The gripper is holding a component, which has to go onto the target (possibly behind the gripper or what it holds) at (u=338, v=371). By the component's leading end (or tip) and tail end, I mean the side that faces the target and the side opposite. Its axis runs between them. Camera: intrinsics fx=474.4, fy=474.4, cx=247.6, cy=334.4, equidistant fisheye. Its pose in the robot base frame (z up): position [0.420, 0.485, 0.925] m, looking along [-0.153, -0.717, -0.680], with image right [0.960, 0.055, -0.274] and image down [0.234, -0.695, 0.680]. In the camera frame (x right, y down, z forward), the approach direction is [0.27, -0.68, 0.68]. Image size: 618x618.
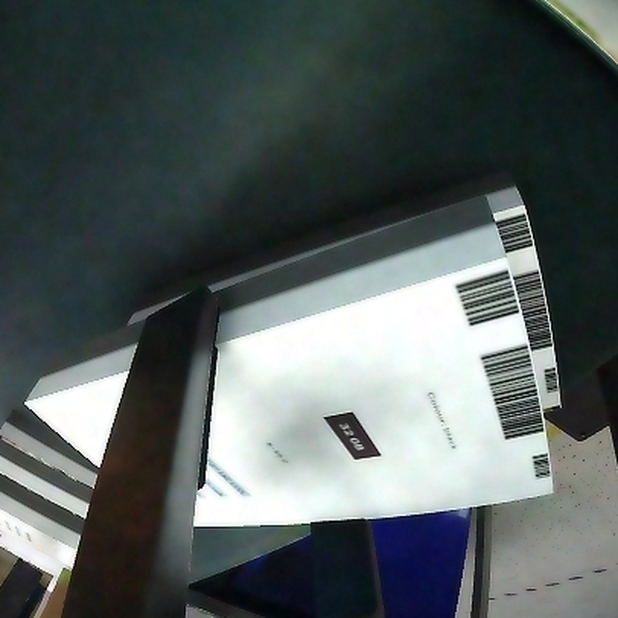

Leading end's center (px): (284, 394)
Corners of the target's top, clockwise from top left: (119, 332), (525, 204), (562, 409), (233, 456)
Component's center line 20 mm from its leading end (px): (271, 445)
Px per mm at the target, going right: 2.7
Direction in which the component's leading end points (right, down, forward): [0.25, -0.68, 0.69]
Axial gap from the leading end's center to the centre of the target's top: 22 mm
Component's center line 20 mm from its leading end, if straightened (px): (269, 445)
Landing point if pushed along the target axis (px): (298, 347)

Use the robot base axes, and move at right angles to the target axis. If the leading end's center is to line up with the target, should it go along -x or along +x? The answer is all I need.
+x

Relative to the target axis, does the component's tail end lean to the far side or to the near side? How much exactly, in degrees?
0°

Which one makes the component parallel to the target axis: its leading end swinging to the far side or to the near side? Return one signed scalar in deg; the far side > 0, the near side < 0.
0

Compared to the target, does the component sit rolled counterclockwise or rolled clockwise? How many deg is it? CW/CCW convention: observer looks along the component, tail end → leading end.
Counterclockwise, 1°

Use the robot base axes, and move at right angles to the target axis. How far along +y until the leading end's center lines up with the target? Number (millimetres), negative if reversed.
-8

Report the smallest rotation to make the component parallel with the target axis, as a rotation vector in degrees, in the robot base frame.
[0, -2, 0]

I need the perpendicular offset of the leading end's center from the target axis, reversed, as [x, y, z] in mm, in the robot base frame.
[15.9, -7.7, 0.0]

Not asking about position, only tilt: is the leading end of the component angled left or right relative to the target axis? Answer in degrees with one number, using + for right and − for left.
-2

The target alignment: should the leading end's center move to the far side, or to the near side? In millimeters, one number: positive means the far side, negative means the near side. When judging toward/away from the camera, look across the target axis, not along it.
8

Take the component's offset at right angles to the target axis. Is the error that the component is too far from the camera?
No

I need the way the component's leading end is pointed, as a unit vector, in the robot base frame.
[-0.03, -0.01, -1.00]
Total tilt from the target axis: 2°
